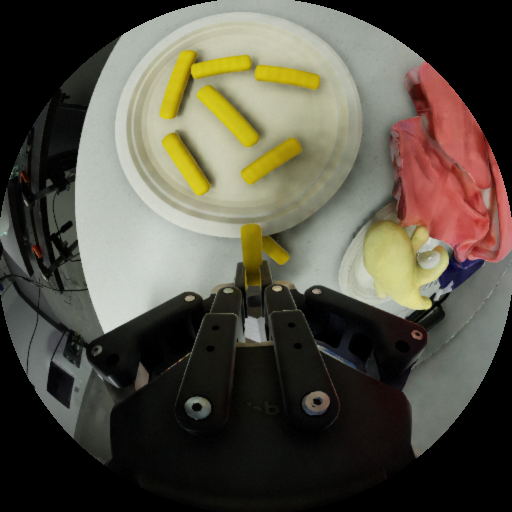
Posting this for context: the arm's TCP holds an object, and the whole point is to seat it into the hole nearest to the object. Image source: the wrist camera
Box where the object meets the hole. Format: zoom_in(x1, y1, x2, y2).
zoom_in(190, 230, 290, 330)
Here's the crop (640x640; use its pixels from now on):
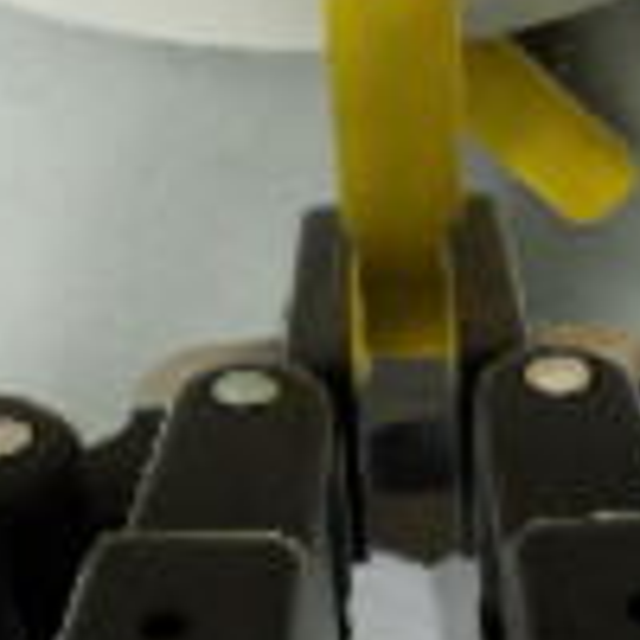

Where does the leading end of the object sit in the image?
(409, 340)

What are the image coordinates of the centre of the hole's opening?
(420, 454)

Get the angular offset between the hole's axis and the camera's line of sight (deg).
41 degrees

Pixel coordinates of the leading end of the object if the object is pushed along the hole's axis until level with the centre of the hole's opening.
(420, 413)

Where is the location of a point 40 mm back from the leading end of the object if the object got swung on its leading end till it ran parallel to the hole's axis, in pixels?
(364, 25)

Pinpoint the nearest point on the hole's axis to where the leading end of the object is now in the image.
(409, 382)

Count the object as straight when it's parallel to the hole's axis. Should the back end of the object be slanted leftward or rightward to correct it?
It should be slanted leftward.

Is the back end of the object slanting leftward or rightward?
It slants rightward.

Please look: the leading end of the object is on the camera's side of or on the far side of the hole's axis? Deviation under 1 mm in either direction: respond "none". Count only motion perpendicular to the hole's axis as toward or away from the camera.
Far side

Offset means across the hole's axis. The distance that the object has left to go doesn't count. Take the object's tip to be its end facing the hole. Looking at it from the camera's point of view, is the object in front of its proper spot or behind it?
behind
